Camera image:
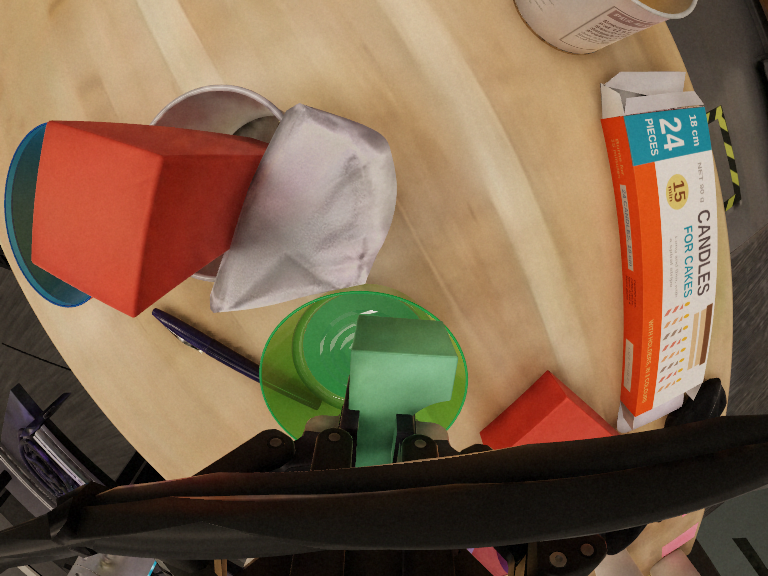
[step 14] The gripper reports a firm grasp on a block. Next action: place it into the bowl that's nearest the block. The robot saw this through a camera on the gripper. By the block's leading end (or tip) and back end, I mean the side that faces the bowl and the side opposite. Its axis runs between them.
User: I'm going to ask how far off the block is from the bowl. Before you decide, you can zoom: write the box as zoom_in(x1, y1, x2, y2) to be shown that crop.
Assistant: zoom_in(190, 80, 650, 540)
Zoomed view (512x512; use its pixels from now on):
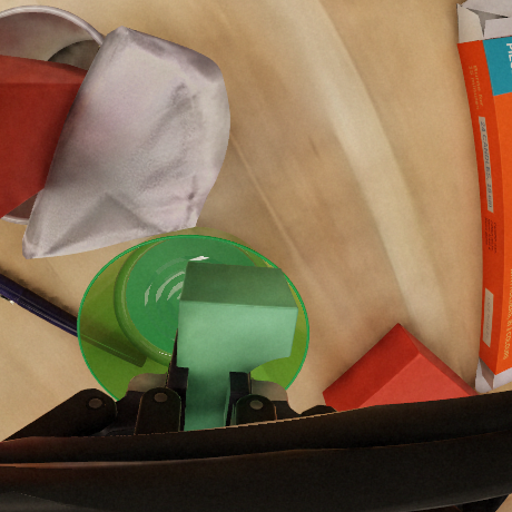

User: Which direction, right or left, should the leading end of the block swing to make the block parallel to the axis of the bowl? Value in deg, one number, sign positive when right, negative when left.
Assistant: -1

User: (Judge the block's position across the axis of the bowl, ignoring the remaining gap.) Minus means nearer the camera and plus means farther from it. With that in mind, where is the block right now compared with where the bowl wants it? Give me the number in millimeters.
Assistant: -19.0 mm

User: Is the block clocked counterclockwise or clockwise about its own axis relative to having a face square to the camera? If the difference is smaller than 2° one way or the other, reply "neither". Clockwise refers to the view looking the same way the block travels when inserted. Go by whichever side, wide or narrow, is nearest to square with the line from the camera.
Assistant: clockwise

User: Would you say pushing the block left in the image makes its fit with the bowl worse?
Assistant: No

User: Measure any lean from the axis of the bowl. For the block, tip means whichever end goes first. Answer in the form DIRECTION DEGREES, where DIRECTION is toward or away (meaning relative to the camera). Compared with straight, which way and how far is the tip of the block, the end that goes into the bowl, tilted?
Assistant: away 4

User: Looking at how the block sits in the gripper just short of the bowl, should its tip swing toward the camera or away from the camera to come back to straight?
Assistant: Its tip should swing 4° toward the camera.
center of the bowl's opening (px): (191, 346)
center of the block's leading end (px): (226, 345)
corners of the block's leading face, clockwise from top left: (186, 260), (281, 267), (259, 412), (179, 407)
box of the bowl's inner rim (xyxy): [79, 237, 306, 425]
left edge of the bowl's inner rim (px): (80, 340)
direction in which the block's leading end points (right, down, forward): [0.00, -0.27, 0.96]
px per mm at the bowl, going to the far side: 1.6

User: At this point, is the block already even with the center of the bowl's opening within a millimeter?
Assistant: no
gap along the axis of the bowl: 25.0 mm
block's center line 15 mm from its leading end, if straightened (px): (227, 367)
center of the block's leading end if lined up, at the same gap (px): (189, 378)
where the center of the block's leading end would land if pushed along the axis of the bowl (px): (225, 315)
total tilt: 4°
